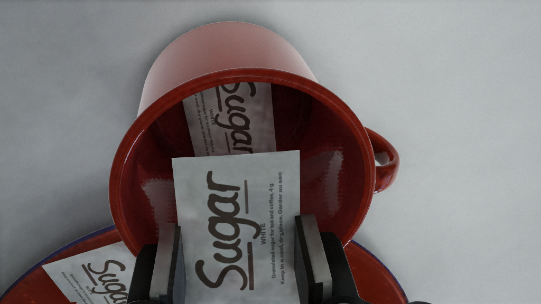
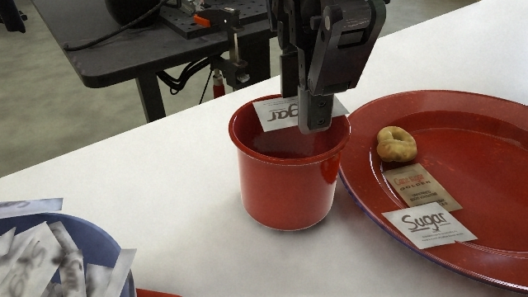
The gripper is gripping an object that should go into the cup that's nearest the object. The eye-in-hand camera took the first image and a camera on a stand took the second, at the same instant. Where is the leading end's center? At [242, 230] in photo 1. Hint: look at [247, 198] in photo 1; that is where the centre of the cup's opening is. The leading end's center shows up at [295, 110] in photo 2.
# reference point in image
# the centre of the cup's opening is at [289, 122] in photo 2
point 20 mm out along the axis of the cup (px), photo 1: [255, 234]
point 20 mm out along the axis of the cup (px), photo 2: [290, 99]
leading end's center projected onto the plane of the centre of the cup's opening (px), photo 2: [295, 124]
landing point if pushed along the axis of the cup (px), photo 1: [238, 207]
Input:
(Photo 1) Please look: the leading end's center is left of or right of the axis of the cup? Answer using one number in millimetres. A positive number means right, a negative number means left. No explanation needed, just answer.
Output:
-3.6
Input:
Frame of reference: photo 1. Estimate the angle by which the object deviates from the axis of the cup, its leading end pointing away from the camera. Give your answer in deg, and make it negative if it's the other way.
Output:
+4
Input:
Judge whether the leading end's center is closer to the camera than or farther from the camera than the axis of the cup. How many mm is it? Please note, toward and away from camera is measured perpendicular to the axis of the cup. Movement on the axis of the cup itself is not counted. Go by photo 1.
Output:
farther, 3.2 mm
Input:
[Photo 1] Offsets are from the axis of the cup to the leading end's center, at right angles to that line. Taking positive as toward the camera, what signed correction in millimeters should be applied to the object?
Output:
+3.2 mm
